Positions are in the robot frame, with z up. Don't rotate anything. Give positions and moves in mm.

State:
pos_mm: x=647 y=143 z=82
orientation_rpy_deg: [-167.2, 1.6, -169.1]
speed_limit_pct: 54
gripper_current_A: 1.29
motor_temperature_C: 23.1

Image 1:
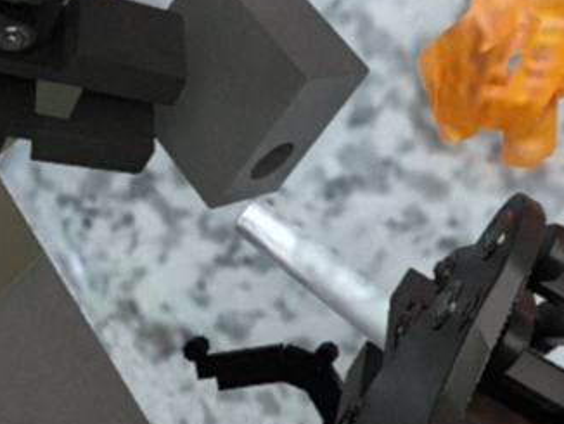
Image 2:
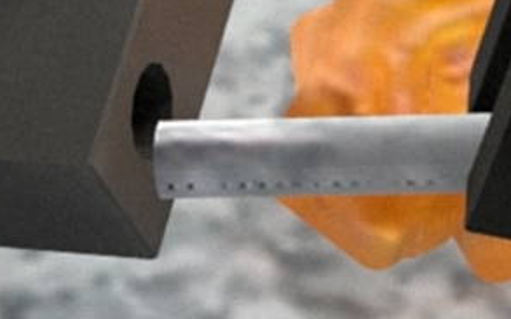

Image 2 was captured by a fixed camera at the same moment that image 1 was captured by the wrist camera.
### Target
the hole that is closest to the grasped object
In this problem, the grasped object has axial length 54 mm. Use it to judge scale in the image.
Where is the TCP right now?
x=647 y=143 z=82

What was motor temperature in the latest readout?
23.1 C
